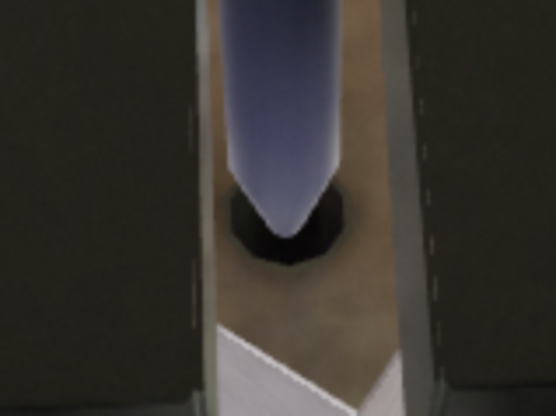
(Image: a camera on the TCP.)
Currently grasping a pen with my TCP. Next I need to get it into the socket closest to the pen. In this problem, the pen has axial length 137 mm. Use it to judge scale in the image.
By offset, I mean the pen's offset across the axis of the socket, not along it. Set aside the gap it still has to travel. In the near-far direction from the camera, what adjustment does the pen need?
Move it farther from the camera.
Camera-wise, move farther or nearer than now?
Farther
